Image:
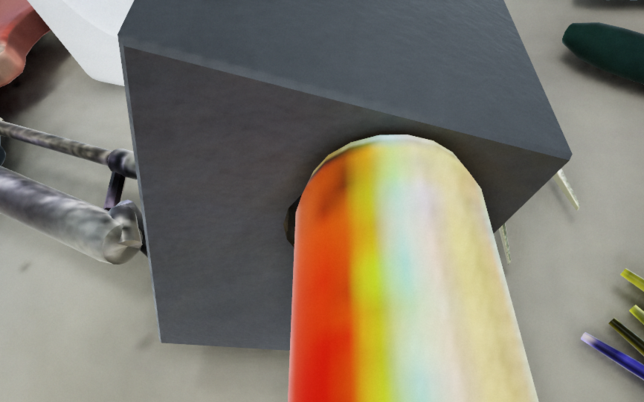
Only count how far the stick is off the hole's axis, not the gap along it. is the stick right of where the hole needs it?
yes

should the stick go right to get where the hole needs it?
no

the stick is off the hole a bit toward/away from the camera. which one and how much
toward, 7.2 mm

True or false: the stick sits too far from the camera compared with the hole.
False
